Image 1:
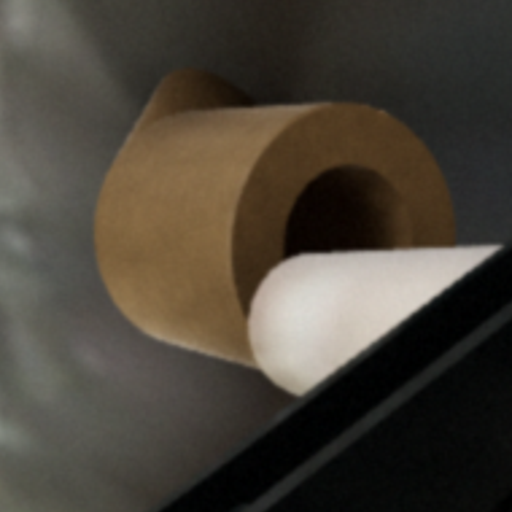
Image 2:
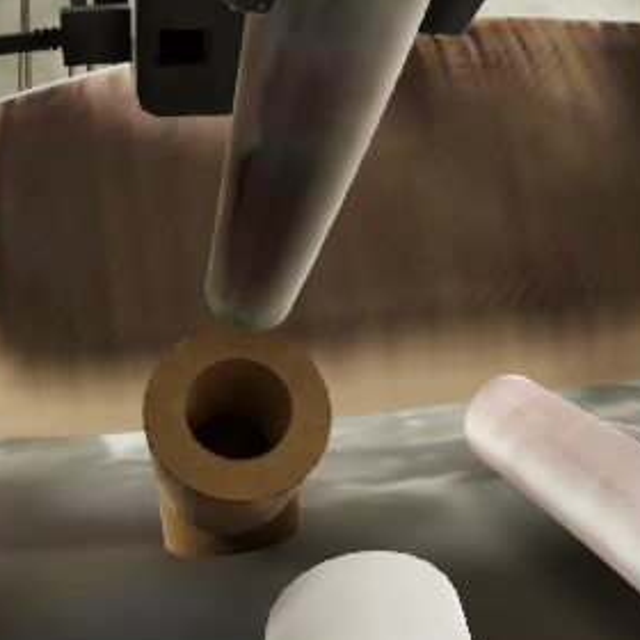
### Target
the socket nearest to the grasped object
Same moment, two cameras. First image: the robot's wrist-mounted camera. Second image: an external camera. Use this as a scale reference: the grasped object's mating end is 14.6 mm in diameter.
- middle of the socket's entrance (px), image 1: (350, 244)
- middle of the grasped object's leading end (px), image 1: (308, 323)
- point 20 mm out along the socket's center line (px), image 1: (482, 259)
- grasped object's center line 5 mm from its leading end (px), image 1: (334, 327)
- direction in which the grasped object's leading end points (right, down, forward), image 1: [-0.41, 0.08, 0.91]
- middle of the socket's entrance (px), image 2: (238, 407)
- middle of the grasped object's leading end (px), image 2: (247, 298)
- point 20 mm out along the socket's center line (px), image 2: (251, 346)
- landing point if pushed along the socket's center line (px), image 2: (242, 330)
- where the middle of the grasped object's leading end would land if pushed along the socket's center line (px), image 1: (251, 311)
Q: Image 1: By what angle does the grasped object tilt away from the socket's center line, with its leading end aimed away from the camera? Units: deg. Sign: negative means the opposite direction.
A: 7
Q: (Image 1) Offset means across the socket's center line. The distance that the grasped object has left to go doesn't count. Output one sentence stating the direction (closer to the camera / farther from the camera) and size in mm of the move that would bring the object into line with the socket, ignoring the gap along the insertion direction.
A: Move it 11.0 mm farther from the camera.
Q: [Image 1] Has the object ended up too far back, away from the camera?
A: No
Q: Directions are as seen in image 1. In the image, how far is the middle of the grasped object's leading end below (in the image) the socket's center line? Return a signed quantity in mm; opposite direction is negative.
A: 8.4
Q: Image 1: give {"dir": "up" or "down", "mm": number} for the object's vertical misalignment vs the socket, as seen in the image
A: {"dir": "down", "mm": 8.4}
